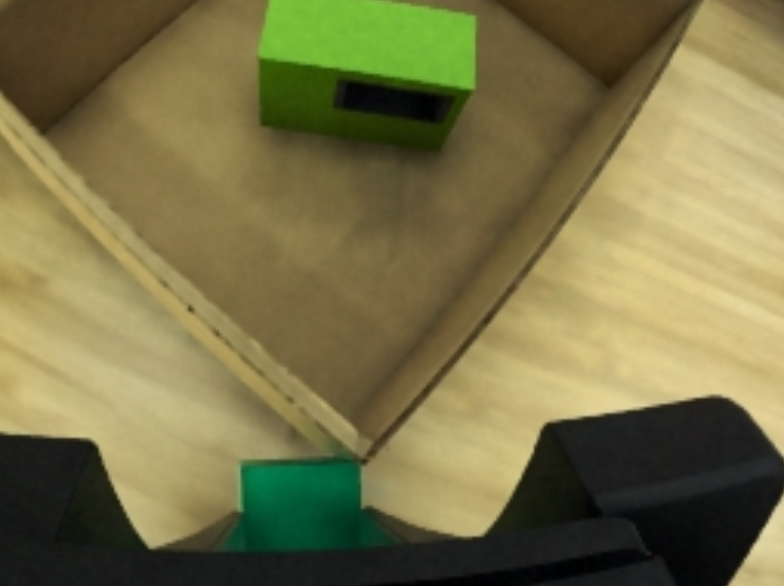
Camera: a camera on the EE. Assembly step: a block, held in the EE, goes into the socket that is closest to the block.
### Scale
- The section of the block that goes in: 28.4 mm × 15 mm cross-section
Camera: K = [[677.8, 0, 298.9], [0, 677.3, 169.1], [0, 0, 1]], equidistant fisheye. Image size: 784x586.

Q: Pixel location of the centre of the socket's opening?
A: [392, 102]
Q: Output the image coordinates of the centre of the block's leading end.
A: [297, 461]
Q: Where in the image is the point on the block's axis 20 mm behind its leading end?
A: [299, 538]
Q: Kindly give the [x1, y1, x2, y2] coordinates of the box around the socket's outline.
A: [341, 81, 446, 121]
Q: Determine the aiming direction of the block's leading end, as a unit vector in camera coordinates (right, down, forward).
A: [-0.03, -0.95, 0.32]
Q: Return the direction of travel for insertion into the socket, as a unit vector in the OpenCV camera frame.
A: [0.14, -0.91, 0.38]
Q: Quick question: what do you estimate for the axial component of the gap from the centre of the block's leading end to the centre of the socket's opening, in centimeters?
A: 10.48 cm
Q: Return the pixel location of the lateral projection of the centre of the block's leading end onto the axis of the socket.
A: [350, 467]
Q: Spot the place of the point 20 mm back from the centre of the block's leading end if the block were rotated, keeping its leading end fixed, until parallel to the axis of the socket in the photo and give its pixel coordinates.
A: [285, 538]
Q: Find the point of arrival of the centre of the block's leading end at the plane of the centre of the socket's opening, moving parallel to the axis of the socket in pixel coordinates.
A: [348, 84]
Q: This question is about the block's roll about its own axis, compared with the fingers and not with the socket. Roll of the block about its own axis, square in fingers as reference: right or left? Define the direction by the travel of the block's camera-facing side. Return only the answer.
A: Right
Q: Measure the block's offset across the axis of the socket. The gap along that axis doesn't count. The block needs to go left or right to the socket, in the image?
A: Right
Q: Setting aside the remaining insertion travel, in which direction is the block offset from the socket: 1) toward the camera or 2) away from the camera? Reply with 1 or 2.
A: 1
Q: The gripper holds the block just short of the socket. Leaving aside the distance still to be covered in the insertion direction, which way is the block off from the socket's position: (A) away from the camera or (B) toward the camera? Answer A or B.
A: B
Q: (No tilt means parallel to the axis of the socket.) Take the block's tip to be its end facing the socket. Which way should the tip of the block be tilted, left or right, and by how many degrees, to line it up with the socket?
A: Right, 9 degrees
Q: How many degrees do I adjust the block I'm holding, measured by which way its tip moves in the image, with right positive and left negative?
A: 9°
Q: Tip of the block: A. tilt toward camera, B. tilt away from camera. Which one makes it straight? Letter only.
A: B
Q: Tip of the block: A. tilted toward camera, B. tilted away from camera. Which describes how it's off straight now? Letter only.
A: A
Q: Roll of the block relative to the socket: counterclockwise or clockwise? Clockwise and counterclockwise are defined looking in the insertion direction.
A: Clockwise
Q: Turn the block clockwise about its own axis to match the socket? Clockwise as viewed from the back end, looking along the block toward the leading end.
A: No
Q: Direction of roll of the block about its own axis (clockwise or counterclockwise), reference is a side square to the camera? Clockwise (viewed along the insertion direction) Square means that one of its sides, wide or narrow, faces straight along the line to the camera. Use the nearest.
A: Clockwise
